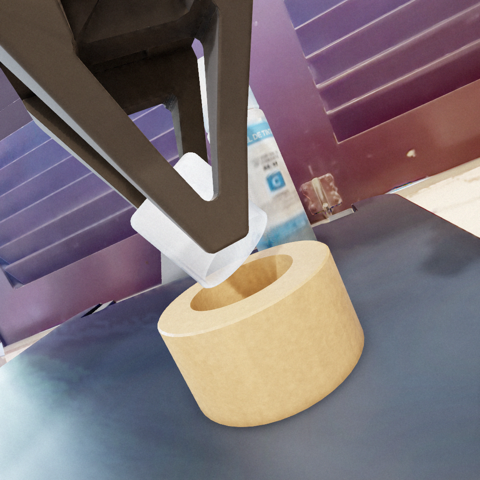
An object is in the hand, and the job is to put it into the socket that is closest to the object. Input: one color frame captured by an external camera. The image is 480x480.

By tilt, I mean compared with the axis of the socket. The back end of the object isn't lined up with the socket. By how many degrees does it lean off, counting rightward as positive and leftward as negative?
-24°
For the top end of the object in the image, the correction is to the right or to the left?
right
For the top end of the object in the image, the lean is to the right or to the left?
left
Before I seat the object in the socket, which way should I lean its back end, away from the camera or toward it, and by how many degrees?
Away from the camera, by 8 degrees.
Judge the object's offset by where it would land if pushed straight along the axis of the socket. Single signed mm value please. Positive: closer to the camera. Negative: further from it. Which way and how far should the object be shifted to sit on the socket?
6.9
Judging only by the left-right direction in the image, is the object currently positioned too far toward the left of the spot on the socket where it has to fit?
No
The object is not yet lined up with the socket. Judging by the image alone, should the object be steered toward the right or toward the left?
Toward the left
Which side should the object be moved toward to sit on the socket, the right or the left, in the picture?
left
